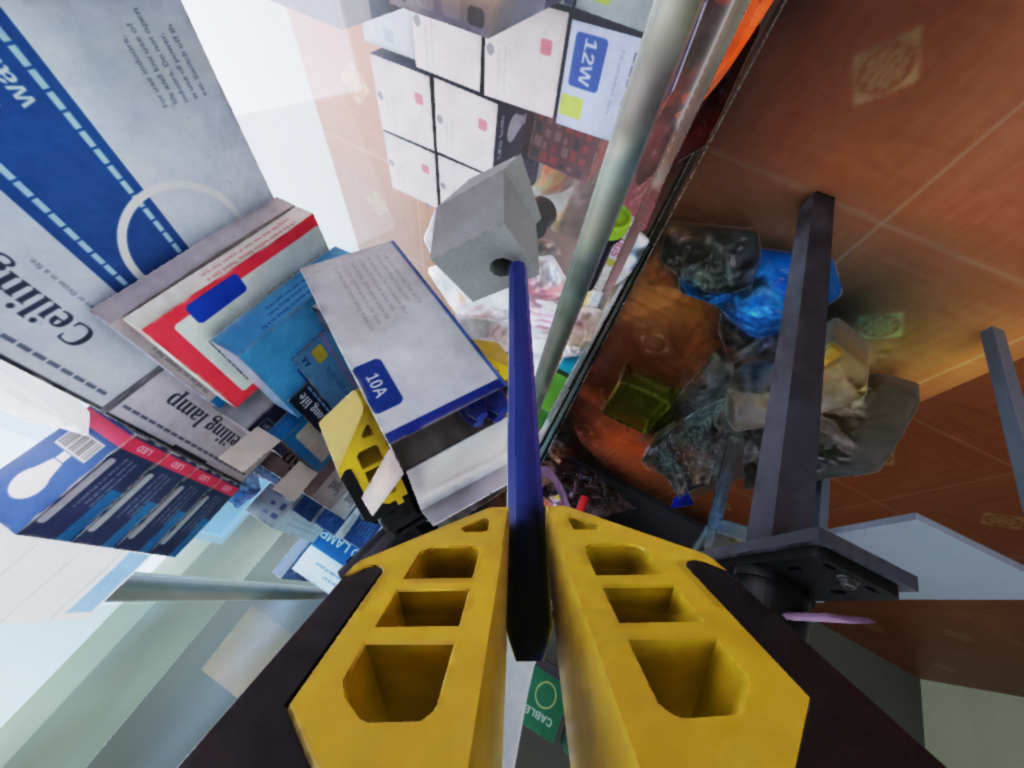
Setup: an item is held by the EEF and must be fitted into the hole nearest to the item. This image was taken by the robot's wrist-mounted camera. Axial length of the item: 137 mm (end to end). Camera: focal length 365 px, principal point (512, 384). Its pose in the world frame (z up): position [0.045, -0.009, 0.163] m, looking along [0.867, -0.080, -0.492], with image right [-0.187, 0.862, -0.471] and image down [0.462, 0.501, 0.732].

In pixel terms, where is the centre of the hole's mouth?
(502, 267)
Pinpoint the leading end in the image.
(517, 268)
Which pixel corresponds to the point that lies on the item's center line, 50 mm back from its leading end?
(520, 354)
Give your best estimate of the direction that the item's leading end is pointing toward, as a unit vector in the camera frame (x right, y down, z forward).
[-0.01, -0.80, 0.60]
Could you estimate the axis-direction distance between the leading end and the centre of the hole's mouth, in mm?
4.4 mm
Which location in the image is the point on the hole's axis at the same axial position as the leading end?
(502, 274)
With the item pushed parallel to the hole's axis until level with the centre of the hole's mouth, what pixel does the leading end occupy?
(517, 261)
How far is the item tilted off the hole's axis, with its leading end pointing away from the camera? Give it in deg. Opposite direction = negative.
+9
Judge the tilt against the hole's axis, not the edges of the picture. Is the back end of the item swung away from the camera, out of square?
No
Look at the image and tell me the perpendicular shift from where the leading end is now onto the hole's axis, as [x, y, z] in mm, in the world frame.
[5.0, -5.4, 3.0]
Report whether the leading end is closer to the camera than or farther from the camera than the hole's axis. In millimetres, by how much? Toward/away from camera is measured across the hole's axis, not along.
closer, 3.7 mm
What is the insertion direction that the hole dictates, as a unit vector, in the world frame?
[0.00, -0.49, -0.87]
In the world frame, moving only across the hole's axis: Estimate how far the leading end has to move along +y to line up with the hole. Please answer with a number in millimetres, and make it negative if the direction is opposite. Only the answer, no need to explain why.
-5.4
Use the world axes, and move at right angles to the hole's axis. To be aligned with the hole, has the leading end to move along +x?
yes
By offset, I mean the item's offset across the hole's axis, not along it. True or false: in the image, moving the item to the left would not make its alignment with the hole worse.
True
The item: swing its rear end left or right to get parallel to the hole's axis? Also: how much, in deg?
0 degrees
